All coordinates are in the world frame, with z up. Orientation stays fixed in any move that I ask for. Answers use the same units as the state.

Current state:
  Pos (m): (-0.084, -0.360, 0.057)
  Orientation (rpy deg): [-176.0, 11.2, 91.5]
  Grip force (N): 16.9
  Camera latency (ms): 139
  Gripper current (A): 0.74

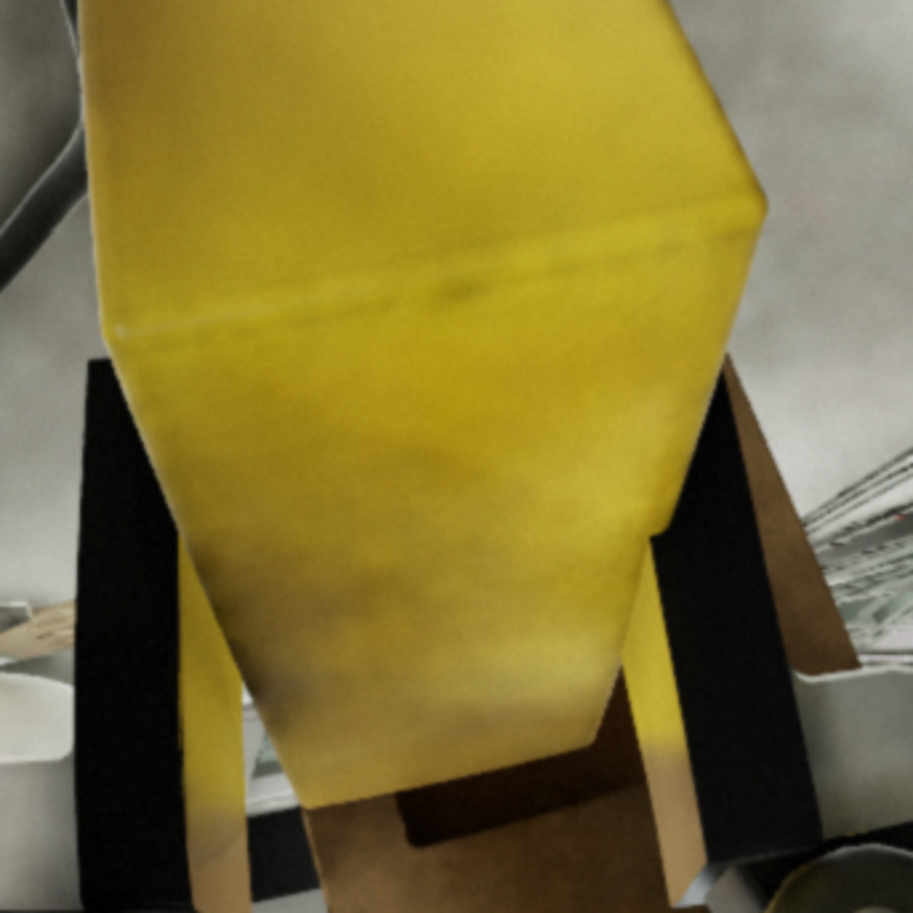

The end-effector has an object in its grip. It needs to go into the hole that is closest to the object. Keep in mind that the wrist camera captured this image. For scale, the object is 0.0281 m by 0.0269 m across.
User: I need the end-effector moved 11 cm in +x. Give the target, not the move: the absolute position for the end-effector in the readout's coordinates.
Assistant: (0.026, -0.360, 0.057)

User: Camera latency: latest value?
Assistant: 139 ms
